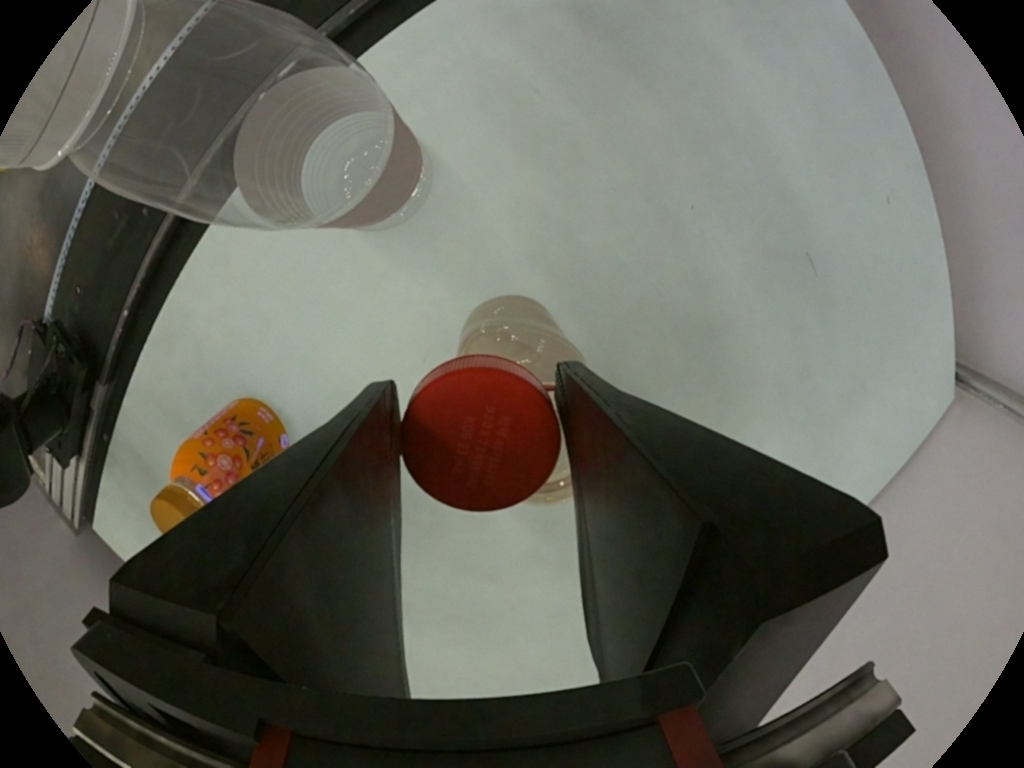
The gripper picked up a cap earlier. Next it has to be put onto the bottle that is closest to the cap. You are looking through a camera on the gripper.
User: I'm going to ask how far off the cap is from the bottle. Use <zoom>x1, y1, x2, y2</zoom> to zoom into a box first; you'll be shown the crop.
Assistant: <zoom>280, 100, 720, 540</zoom>
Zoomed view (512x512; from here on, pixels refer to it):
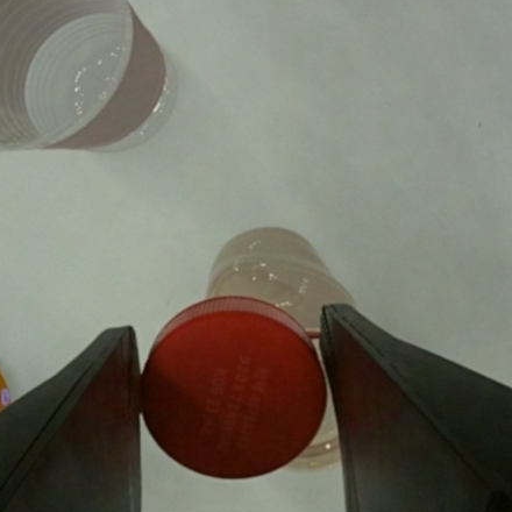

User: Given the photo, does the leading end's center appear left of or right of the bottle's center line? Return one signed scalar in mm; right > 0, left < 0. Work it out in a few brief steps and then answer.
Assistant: Leading end at [233, 381], bottle at [313, 423]
Gap along the axis ≈ 6.2 mm
Pushed straight on, it lands at [233, 368]
Its miss has a component of 71.2 px left
Scale that way ≈ 4.03 px/mm
Offset = 71.2 / 4.03 = 17.7 mm
Answer: -17.7

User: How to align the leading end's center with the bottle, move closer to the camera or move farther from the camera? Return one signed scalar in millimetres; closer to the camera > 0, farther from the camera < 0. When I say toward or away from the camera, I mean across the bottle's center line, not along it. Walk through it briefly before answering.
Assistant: Leading end at [233, 381], bottle at [313, 423]
Gap along the axis ≈ 6.2 mm
Pushed straight on, it lands at [233, 368]
Its miss has a component of 66.3 px closer to the camera
Scale that way ≈ 3.44 px/mm
Offset = 66.3 / 3.44 = 19.3 mm
Answer: -19.3

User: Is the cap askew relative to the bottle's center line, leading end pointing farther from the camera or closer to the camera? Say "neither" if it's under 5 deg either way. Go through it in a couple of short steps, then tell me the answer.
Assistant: Leading end at [233, 381]
10 mm back along its center line: [233, 401]
If it were straight, that would be at [233, 404]
The difference has a component of 2.6 px closer to the camera
At about 4.13 px/mm, that's 2.6 / 4.13 = 0.6 mm
Its rear end leans asin(0.6 / 10) = 3° that way, so its leading end points farther from the camera
Answer: neither

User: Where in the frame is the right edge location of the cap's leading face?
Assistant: [320, 367]

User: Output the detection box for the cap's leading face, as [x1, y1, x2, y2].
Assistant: [146, 295, 320, 454]

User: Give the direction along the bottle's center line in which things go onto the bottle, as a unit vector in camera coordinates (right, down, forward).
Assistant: [-0.07, -0.38, 0.92]

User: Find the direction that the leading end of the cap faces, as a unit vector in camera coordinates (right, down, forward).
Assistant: [-0.07, -0.32, 0.95]
